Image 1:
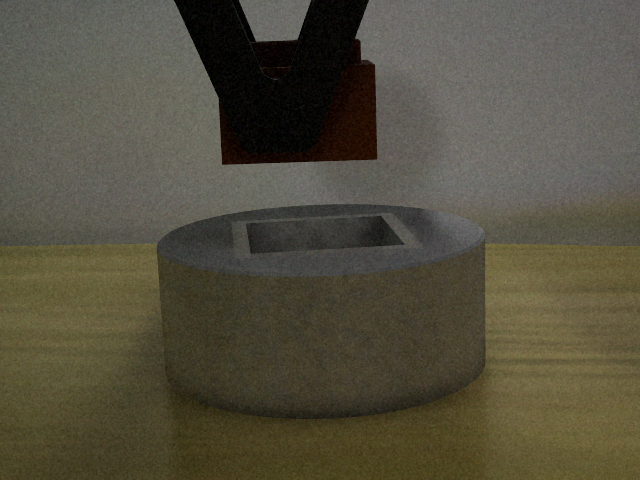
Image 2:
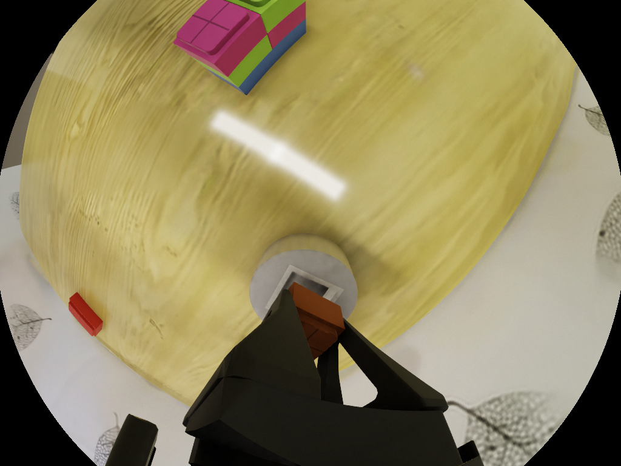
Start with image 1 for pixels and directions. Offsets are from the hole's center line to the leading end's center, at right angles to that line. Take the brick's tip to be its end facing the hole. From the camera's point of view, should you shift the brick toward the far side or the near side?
The far side
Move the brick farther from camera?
Yes
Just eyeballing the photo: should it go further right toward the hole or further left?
It should go further right.
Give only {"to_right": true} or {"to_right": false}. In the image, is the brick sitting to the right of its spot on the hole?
{"to_right": false}
